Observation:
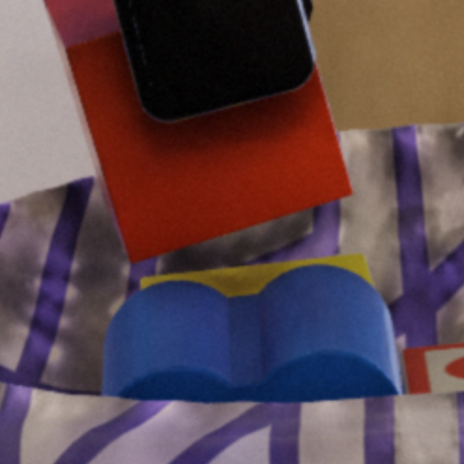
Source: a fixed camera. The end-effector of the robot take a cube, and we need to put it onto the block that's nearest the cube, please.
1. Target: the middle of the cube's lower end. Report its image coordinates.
[227, 199]
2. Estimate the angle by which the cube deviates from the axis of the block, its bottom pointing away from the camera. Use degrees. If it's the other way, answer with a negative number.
+3.2
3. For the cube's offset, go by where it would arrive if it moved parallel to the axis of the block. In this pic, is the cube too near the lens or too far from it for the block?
Too far
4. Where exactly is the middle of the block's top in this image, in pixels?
[257, 292]
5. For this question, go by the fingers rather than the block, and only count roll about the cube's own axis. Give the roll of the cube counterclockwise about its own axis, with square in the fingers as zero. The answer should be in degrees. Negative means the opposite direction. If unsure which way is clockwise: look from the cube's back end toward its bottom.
+6.9
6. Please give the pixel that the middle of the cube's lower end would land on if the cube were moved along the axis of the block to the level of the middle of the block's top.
[236, 287]
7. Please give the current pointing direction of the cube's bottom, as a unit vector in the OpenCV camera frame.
[0.29, 0.90, 0.32]
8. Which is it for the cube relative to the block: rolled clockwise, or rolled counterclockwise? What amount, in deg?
4.4 degrees counterclockwise
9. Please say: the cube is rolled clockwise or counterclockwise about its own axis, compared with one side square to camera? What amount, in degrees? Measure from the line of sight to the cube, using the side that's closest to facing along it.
2.9 degrees counterclockwise
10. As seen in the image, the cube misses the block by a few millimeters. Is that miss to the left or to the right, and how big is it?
To the left, 2.6 mm
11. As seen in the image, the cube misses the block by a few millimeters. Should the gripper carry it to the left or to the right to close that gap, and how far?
To the right, 2.6 mm
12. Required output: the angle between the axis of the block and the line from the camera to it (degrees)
74.9
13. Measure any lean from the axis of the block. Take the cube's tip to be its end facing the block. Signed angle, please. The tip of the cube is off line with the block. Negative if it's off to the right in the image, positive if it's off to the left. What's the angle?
-10.0°
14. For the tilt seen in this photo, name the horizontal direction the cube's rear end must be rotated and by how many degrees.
Right, 10.0°
